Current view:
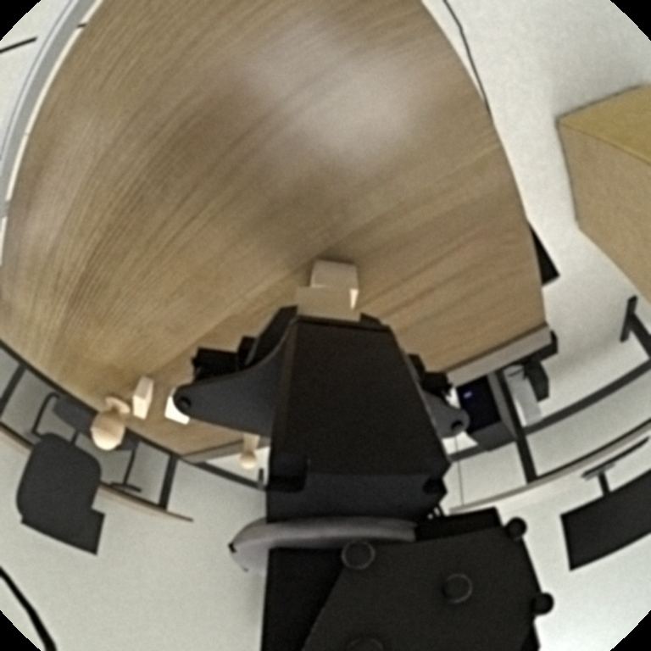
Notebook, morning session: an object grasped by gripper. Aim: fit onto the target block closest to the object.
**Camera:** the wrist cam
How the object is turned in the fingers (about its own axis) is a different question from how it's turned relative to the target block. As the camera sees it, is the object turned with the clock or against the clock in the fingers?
against

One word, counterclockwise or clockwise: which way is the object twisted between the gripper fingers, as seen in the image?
counterclockwise

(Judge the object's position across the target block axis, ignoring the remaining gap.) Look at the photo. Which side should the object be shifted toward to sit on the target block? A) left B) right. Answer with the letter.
B

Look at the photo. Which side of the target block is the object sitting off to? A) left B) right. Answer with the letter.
A

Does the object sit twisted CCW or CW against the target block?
It sits twisted 12° CCW.

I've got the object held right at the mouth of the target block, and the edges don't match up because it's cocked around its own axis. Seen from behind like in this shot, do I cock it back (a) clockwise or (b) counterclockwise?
a

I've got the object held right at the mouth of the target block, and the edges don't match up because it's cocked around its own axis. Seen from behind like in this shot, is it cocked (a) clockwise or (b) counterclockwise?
b

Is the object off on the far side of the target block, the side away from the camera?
No

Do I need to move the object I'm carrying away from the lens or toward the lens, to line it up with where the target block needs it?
I need to move it away from the lens.

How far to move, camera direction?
17 mm away from the camera.
